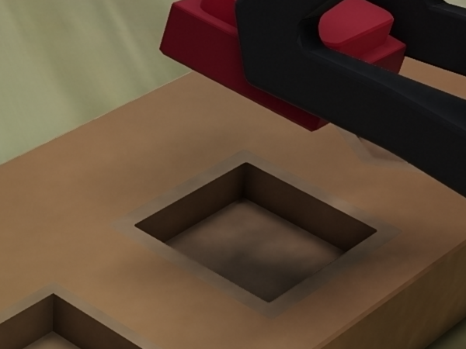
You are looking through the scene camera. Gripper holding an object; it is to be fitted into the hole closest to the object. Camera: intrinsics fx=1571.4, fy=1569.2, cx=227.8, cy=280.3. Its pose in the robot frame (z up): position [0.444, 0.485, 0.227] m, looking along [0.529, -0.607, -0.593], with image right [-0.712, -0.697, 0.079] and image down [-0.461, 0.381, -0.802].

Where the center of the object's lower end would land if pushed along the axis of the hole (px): (260, 237)
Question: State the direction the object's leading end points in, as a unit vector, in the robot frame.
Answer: [0.08, 0.20, -0.98]
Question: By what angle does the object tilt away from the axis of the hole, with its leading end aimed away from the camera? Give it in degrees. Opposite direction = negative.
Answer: -5.8
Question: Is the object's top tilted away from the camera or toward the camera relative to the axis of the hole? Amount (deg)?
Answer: Away, 5.8°
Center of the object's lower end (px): (278, 72)
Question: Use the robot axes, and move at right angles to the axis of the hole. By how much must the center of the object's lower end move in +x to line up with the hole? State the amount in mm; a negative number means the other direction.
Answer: 2.5
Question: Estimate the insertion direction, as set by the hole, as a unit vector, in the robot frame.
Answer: [0.00, 0.00, -1.00]
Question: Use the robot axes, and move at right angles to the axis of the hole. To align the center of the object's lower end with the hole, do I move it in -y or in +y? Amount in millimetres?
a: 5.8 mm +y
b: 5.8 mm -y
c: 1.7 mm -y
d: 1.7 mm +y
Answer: c
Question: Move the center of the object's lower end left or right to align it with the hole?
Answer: Left
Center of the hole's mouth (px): (256, 228)
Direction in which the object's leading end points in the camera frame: [-0.28, 0.82, 0.50]
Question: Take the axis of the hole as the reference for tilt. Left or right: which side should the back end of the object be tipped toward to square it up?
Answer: Left
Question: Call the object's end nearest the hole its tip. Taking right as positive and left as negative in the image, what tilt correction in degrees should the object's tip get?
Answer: 11.1°
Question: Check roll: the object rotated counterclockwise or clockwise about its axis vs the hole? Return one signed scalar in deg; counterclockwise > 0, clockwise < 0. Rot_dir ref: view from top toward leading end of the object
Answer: 8.7
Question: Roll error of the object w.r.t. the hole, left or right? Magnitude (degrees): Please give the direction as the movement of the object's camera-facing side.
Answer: Right, 8.7°
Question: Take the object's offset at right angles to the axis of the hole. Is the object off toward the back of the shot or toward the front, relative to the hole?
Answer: Toward the front
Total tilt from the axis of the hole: 12.5°
